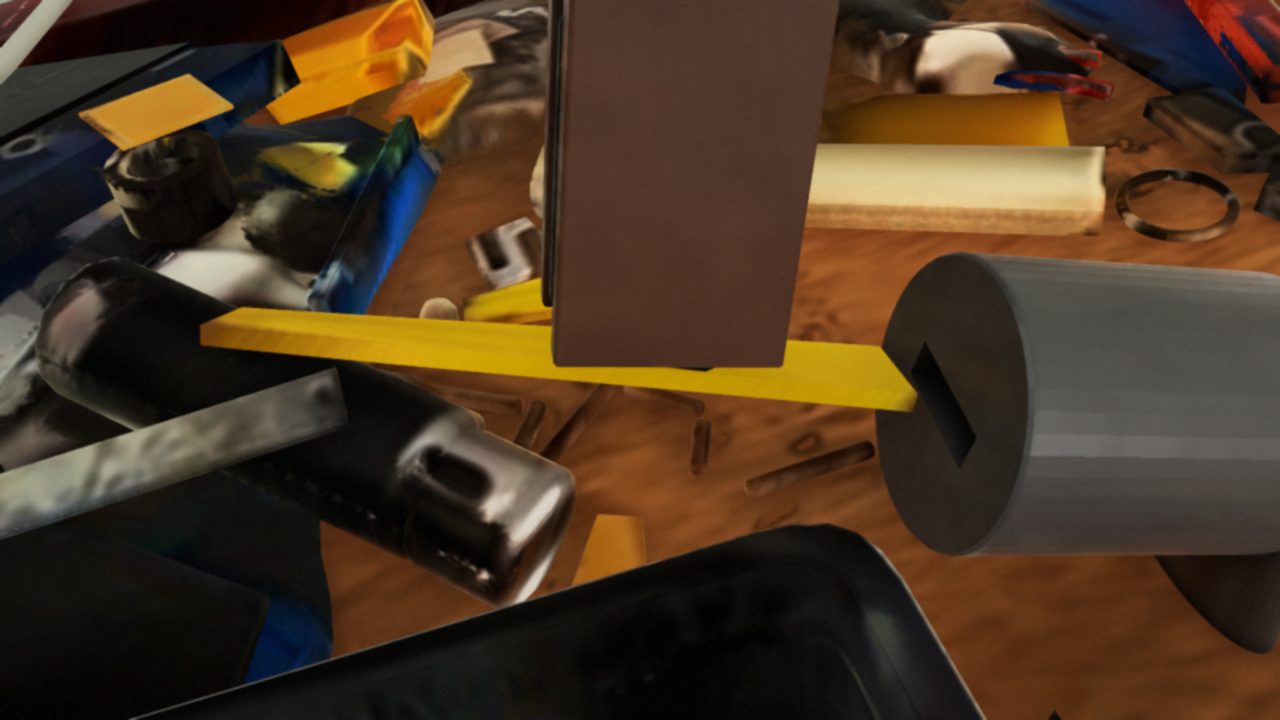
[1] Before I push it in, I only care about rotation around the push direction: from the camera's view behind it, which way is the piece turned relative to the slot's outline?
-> Counterclockwise

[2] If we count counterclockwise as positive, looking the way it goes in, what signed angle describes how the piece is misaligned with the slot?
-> 18°

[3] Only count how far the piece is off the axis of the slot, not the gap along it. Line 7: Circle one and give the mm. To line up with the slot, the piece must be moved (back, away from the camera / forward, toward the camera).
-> Back, away from the camera, 1.2 mm

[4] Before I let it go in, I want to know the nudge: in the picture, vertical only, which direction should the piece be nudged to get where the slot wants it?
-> Down

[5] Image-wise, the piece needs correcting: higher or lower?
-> Lower

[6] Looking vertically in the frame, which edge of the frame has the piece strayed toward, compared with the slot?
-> The top edge

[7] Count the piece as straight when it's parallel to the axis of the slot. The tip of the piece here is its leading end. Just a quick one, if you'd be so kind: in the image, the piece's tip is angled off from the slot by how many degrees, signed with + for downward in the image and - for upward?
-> +2°

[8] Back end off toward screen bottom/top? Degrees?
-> Toward screen top, 2°

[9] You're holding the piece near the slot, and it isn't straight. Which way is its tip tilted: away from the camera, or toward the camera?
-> toward

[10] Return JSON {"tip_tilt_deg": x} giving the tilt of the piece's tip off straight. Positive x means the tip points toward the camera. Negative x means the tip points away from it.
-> {"tip_tilt_deg": 4}
